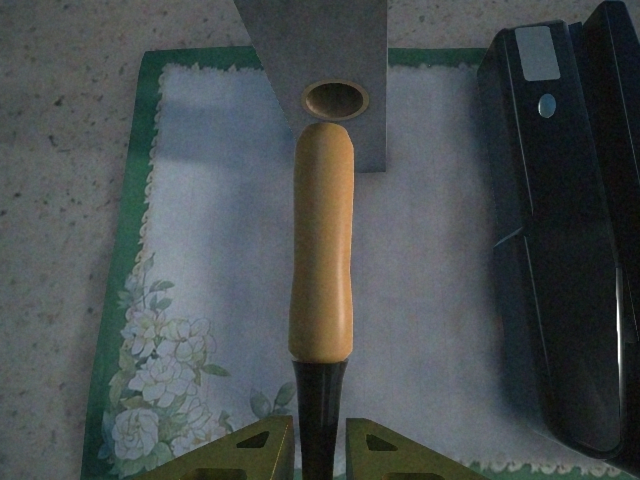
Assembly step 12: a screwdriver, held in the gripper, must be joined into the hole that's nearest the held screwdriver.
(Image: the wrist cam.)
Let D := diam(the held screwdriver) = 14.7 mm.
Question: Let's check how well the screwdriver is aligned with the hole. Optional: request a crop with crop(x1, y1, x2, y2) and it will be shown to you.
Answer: crop(130, 0, 500, 370)
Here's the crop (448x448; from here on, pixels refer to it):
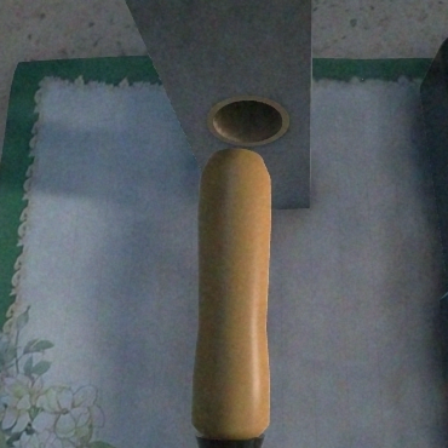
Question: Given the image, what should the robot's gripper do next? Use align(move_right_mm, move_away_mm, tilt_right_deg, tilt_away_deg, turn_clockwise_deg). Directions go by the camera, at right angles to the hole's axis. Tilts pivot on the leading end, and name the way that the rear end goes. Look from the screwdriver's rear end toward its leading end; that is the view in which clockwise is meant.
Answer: align(2.5, 6.4, -1, -5, 0)
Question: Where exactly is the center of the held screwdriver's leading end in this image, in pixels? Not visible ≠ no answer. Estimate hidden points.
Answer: [235, 156]
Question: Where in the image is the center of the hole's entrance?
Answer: [247, 123]
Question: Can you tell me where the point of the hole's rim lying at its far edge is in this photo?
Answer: [246, 142]
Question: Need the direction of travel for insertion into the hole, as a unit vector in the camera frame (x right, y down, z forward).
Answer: [0.03, -0.97, 0.25]
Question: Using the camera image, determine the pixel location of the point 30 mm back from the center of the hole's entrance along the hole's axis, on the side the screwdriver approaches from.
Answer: [244, 248]
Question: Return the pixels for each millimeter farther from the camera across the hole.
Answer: 2.7
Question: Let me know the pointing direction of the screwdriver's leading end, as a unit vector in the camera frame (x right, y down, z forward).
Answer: [0.02, -0.99, 0.16]
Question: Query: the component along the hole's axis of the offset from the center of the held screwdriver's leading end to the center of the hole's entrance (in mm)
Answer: 12
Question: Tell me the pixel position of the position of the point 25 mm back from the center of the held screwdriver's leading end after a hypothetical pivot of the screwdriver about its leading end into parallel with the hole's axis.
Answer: [231, 273]
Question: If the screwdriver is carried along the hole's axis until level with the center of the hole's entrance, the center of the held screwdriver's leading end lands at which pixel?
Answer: [237, 104]
